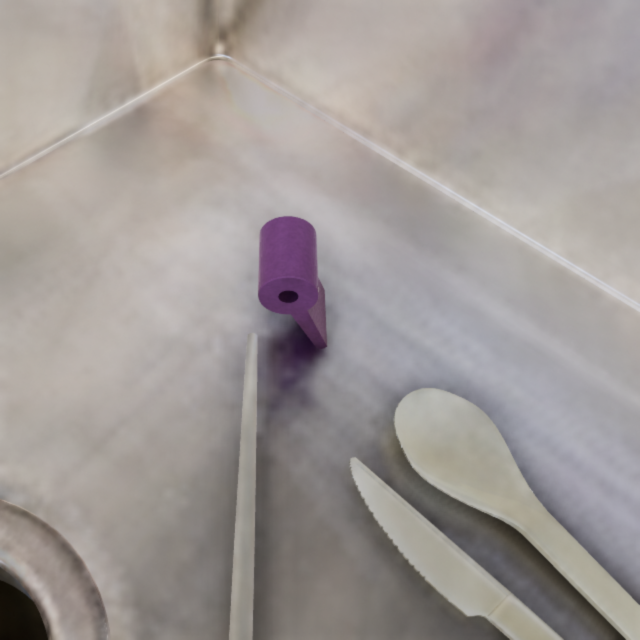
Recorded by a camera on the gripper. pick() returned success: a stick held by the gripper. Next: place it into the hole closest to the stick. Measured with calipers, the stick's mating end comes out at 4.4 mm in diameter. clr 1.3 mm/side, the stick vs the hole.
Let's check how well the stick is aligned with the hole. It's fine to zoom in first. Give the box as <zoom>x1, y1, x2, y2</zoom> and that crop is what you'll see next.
<zoom>170, 250, 300, 380</zoom>
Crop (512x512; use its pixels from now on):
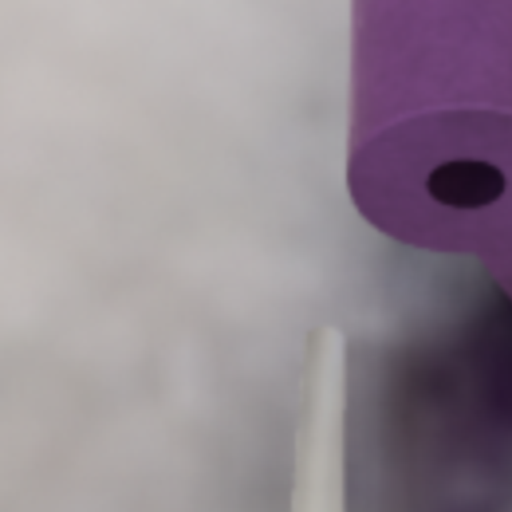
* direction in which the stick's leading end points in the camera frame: [-0.03, -0.75, 0.66]
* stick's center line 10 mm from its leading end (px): [321, 423]
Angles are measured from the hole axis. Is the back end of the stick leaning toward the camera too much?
Yes
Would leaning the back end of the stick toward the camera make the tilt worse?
Yes
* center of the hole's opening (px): [466, 184]
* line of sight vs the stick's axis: 50°
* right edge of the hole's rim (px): [505, 184]
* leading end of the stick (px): [324, 334]
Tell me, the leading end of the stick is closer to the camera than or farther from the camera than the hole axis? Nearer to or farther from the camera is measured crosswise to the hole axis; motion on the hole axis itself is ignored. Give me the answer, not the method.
farther
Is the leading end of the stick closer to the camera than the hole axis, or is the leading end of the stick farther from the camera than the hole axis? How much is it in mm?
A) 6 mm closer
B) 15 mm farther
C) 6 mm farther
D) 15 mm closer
C
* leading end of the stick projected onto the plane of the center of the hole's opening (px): [327, 220]
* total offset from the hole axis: 14 mm
